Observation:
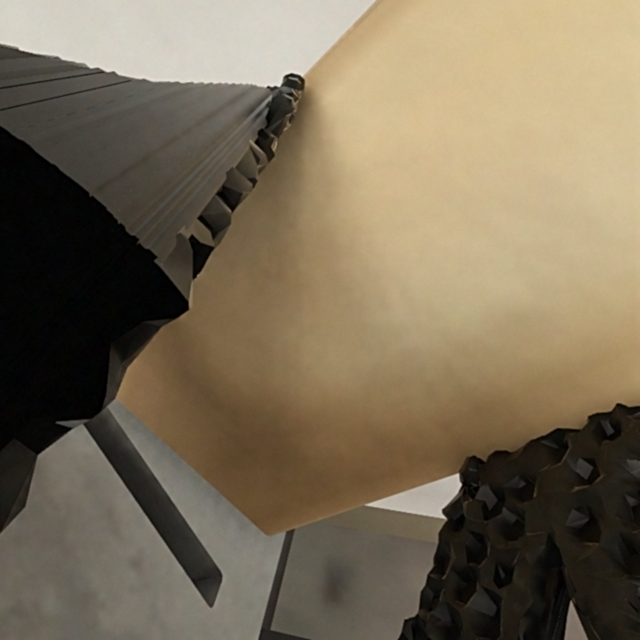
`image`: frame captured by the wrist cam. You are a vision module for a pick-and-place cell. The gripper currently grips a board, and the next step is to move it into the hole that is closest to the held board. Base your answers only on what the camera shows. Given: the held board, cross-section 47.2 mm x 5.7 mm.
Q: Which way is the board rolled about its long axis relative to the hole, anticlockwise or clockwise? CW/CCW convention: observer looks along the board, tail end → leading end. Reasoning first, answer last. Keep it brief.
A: Across its leading end, its midline runs from [59, 328] to [272, 523]
Matched to the hole, that would run from [69, 318] to [267, 538]
So it's rolled about 7° anticlockwise
Answer: Anticlockwise
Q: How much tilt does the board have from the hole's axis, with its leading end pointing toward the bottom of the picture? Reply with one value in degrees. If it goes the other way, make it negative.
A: 5
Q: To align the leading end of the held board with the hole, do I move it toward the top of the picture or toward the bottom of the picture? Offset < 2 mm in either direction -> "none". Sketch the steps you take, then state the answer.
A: Leading end at [165, 425], hole at [137, 475]
Gap along the axis ≈ 9.5 mm
Pushed straight in, it lands at [125, 441]
Its miss has a component of 36.1 px toward the top of the picture
Scale that way ≈ 6.46 px/mm
Offset = 36.1 / 6.46 = 5.6 mm
Answer: Down
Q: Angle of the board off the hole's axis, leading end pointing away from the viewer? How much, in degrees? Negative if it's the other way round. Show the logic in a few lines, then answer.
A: If it were straight, the board would be seen about 50° from end-on
It's seen about 37° from end-on
Its tail end leans 50 - 37 = 13° toward the viewer, so its leading end points away from the viewer
Answer: 13
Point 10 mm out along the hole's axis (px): [180, 460]
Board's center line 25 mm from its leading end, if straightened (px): [291, 375]
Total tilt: 14°
